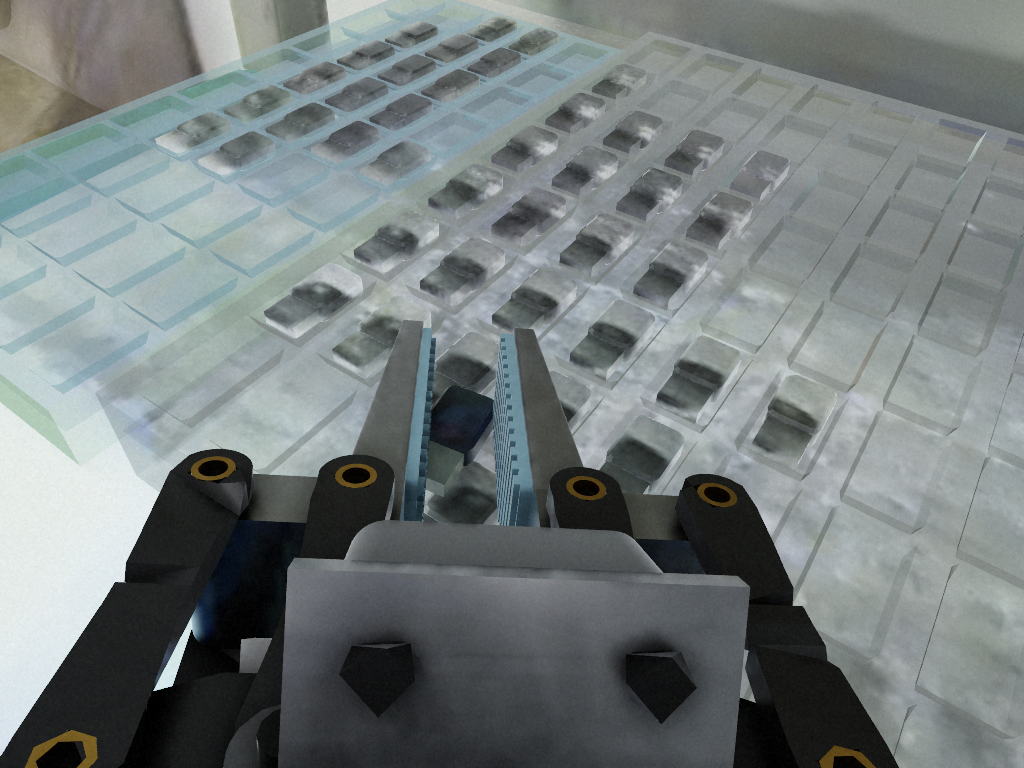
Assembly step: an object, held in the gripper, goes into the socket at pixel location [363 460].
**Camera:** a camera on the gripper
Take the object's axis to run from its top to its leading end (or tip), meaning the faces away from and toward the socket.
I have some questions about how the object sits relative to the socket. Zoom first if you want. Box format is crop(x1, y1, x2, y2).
crop(100, 230, 590, 720)
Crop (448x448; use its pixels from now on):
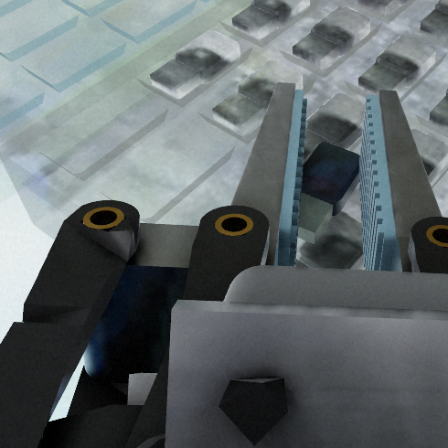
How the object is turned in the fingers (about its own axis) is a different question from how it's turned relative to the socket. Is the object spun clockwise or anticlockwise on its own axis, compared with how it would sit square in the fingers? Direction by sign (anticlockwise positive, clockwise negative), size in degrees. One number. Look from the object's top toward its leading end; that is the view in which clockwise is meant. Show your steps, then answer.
Across its leading end, its midline runs from [294, 189] to [343, 209]
Square in the fingers, that would run from [290, 198] to [346, 200]
So it's rolled about 25° clockwise
Final answer: -25
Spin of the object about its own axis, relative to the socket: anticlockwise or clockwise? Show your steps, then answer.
Across its leading end, its midline runs from [294, 189] to [343, 209]
Matched to the socket, that would run from [297, 186] to [340, 212]
So it's rolled about 11° anticlockwise
Final answer: Anticlockwise
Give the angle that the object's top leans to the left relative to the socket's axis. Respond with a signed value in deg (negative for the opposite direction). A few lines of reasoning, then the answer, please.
Leading end at [318, 199]
10 mm back along its center line: [320, 173]
If it were straight, that would be at [317, 173]
The difference has a component of 2.6 px to the right
At about 3.98 px/mm, that's 2.6 / 3.98 = 0.7 mm
Its top leans asin(0.7 / 10) = 4° that way, so its leading end points to the left
Final answer: -4
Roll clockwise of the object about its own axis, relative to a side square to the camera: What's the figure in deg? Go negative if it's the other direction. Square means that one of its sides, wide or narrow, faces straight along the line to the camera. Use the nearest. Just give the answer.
24
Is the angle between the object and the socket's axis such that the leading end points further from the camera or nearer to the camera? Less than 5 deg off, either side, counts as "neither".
neither
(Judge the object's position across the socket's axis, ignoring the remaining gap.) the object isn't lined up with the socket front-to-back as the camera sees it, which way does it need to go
back, away from the camera
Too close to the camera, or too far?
Too close.
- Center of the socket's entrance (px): [240, 210]
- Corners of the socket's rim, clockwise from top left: [166, 235], [255, 157], [309, 187], [223, 272]
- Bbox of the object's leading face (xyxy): [274, 158, 362, 247]
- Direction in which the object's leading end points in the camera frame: [-0.10, 0.71, 0.69]
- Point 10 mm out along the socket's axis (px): [236, 185]
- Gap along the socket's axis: 5.5 mm
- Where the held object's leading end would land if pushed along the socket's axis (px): [319, 212]
